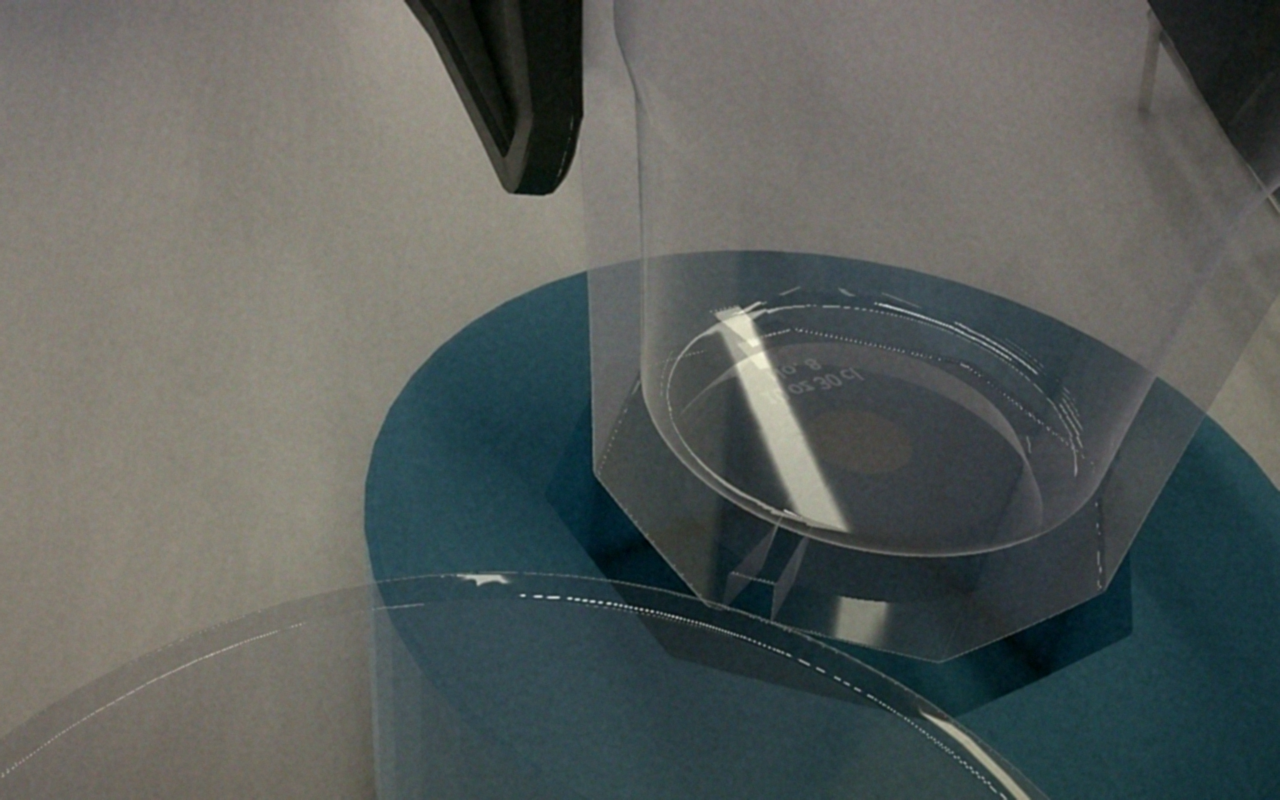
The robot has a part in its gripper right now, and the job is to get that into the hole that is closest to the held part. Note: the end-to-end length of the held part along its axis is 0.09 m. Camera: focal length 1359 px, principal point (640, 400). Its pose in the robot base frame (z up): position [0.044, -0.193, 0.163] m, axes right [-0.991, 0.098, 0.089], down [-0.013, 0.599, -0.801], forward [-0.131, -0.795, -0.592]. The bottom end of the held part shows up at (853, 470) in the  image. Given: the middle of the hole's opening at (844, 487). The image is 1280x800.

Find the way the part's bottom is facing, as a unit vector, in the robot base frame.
[0.01, 0.02, -1.00]

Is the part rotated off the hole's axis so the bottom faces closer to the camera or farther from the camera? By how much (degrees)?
Closer, 1 degree

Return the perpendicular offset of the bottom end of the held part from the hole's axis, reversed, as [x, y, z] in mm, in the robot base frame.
[-0.8, -4.0, 0.0]

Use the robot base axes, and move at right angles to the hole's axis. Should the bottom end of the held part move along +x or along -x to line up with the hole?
-x

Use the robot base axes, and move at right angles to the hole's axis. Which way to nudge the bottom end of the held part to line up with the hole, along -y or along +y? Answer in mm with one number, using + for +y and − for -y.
-4.0

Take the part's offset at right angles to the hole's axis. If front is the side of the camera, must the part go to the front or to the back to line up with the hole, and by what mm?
To the back, 4.0 mm.

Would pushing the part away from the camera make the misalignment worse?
No

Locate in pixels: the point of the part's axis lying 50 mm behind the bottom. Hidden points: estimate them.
(943, 97)

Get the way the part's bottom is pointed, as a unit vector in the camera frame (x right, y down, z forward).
[-0.10, 0.81, 0.58]

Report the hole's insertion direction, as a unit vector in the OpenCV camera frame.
[-0.09, 0.80, 0.59]

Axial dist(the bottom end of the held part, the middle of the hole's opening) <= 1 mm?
No

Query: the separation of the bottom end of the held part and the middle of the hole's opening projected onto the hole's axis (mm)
6.1 mm

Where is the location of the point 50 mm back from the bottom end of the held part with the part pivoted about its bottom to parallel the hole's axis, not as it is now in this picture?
(941, 100)

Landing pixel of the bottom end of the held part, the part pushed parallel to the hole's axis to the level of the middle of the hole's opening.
(845, 507)

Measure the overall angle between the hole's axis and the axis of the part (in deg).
1 degree
